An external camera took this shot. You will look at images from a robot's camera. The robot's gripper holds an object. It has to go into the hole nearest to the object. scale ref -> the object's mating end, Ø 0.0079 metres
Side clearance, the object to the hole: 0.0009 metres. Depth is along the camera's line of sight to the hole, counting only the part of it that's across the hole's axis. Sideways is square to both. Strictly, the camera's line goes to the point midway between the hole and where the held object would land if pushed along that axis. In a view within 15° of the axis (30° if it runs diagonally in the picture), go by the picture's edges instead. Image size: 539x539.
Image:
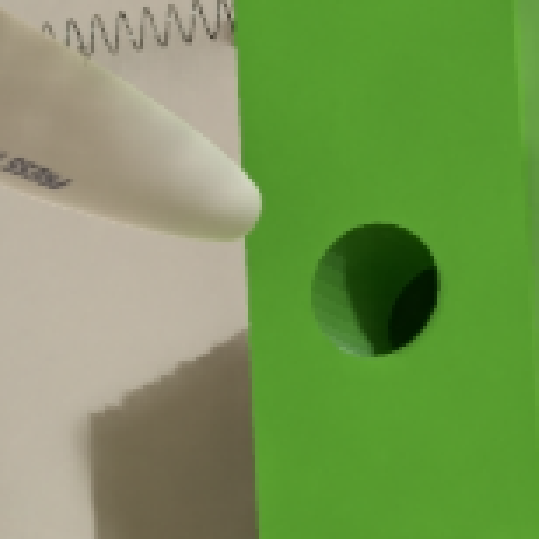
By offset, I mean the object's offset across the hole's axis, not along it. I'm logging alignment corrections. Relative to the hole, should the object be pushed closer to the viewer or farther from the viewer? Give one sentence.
It should be pushed closer to the viewer.
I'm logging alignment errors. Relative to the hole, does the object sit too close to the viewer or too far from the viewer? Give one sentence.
It sits too far from the viewer.
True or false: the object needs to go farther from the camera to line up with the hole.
False
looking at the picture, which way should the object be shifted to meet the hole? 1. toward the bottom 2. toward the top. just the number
1
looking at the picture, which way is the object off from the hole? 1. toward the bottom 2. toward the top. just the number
2
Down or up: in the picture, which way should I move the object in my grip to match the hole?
down
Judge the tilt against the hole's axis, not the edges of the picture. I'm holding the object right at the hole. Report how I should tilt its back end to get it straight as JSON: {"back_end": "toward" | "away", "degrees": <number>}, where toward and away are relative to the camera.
{"back_end": "toward", "degrees": 3}
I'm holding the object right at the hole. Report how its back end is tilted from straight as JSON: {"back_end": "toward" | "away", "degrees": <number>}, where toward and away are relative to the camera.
{"back_end": "away", "degrees": 3}
